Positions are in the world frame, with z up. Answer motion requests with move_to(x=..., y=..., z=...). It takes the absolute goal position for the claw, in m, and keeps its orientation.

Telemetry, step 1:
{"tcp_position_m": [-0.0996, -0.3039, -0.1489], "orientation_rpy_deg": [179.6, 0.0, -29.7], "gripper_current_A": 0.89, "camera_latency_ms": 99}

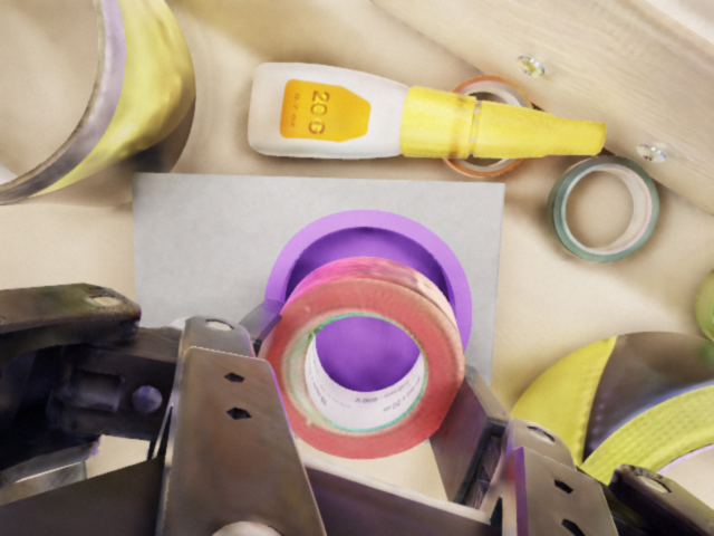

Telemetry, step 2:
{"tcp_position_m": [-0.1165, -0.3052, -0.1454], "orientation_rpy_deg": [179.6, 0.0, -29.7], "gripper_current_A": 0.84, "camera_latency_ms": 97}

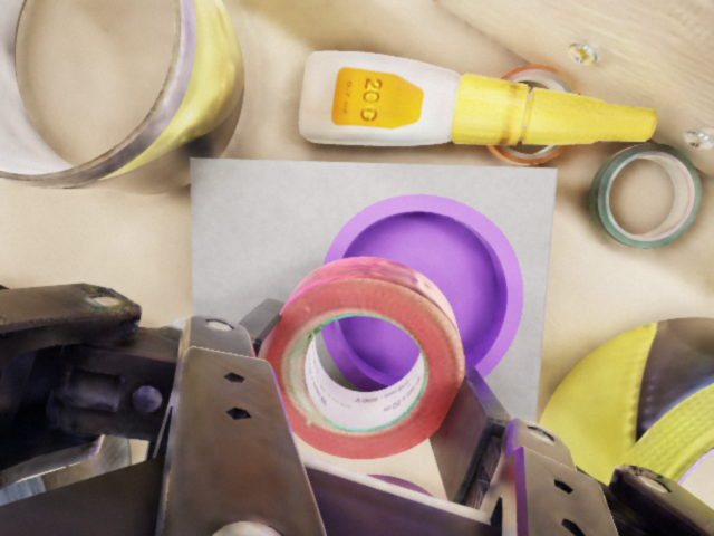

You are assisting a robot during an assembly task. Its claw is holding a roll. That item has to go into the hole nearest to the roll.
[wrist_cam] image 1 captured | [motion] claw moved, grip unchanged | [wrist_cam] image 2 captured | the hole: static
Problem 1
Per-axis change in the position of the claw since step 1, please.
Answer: [-0.0169, -0.0013, 0.0035]

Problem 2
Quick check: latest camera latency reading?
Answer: 97 ms
